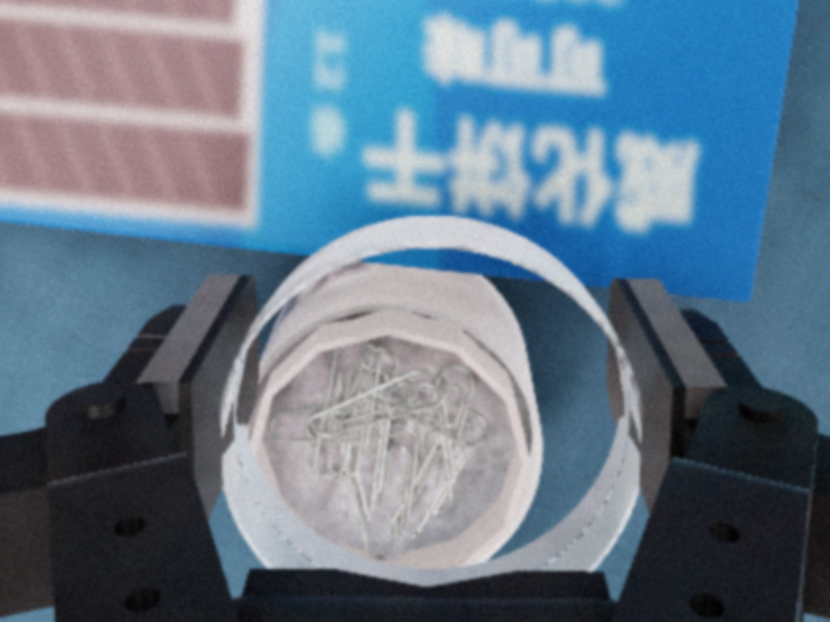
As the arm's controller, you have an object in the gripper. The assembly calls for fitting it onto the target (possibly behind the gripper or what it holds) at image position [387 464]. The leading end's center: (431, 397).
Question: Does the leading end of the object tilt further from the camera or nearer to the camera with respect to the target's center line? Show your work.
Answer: If it were straight, the object would be seen about 27° from end-on
It's seen about 29° from end-on
Its tail end leans 29 - 27 = 2° further from the camera, so its leading end points nearer to the camera
Answer: Nearer
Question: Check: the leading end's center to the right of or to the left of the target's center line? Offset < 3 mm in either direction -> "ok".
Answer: Right
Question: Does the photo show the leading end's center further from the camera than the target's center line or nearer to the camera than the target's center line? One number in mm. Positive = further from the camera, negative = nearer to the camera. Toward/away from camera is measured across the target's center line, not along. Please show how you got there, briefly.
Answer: Leading end at (431, 397), target at (387, 464)
Gap along the axis ≈ 23.7 mm
Pushed straight on, it lands at (432, 332)
Its miss has a component of 134.2 px nearer to the camera
Scale that way ≈ 5.36 px/mm
Offset = 134.2 / 5.36 = 25.0 mm
Answer: -25.0
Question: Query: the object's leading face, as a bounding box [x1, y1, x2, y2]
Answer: [242, 215, 621, 568]
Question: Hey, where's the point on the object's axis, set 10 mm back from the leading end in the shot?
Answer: (431, 434)
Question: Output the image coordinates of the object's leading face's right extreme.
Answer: (620, 408)
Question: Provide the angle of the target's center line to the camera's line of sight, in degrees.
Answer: 31°
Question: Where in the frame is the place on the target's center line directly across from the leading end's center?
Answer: (379, 549)
